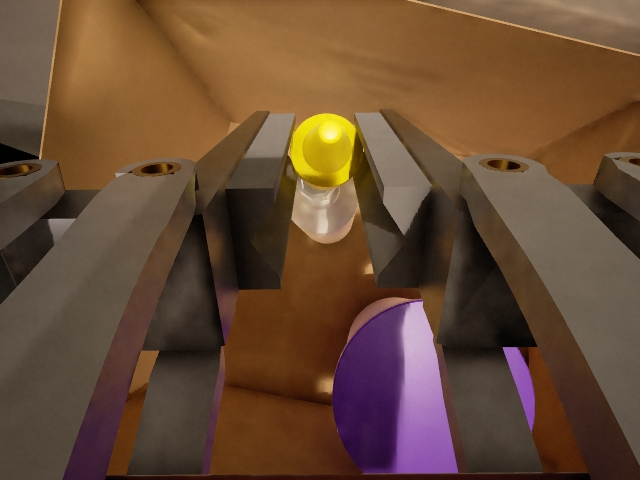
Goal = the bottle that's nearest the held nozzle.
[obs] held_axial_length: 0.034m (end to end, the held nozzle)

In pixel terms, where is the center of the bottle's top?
[316, 179]
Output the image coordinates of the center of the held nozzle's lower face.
[325, 156]
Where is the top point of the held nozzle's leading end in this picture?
[325, 123]
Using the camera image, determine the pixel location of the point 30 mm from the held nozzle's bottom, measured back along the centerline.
[329, 134]
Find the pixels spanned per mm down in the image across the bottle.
2.6
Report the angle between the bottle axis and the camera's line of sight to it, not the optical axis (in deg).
13°
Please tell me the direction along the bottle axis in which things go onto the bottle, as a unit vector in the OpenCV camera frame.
[0.06, 0.06, 1.00]
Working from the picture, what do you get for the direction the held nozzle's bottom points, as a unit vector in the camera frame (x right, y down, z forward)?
[-0.02, -0.05, 1.00]
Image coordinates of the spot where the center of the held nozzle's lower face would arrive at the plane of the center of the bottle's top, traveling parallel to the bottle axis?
[328, 179]
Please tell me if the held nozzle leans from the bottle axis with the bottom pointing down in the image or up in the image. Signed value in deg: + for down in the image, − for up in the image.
-7
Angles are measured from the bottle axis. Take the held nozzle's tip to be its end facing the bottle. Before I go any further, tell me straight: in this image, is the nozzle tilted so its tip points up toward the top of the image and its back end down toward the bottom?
Yes
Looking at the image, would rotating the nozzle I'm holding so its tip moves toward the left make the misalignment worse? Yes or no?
Yes
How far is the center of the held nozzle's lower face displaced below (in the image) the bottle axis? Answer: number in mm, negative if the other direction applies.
0.3
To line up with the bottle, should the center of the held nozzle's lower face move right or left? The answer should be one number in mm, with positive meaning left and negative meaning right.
4.8
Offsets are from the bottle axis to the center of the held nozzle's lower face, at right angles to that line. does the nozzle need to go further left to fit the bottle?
yes
